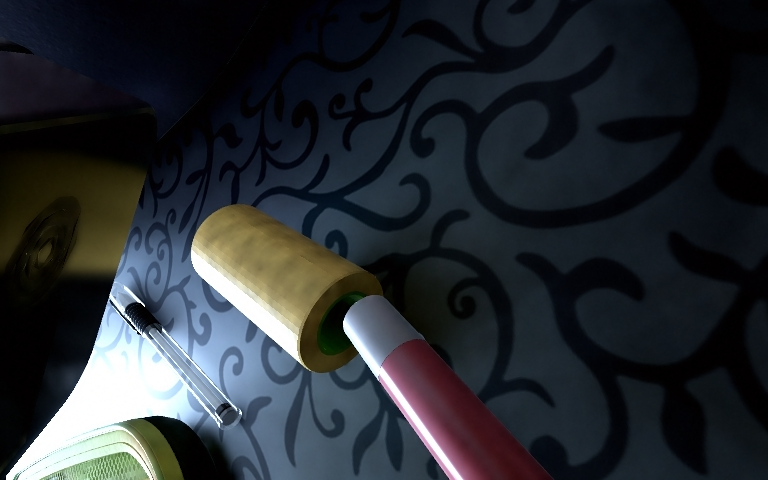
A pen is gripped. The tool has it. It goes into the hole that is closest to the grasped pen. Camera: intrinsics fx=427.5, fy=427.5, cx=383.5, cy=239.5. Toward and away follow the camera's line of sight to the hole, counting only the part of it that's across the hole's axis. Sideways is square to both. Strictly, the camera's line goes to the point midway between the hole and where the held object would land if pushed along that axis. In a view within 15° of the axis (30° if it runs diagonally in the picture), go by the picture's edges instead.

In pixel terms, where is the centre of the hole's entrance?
(345, 323)

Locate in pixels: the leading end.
(364, 314)

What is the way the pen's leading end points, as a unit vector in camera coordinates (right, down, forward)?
[-0.51, -0.45, 0.73]

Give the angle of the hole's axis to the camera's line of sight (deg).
54

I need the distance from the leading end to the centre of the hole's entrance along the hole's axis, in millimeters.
10.4

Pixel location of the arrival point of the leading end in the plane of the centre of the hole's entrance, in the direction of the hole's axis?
(333, 293)

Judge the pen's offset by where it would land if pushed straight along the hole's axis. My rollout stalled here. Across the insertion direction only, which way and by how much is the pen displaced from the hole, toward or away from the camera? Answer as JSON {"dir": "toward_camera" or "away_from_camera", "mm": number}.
{"dir": "toward_camera", "mm": 10.3}

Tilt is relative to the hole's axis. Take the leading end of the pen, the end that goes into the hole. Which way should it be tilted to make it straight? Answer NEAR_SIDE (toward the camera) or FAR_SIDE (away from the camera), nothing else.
NEAR_SIDE

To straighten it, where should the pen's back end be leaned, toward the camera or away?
It should be leaned away from the camera.

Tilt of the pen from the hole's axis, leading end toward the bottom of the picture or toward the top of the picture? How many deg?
13° up

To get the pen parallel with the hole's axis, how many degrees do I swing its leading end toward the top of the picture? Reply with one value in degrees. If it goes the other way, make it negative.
-13

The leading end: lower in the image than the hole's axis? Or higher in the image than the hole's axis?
higher

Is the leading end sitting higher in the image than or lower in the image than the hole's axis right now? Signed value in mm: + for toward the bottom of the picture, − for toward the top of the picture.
-4.2

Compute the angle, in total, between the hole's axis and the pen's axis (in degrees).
15
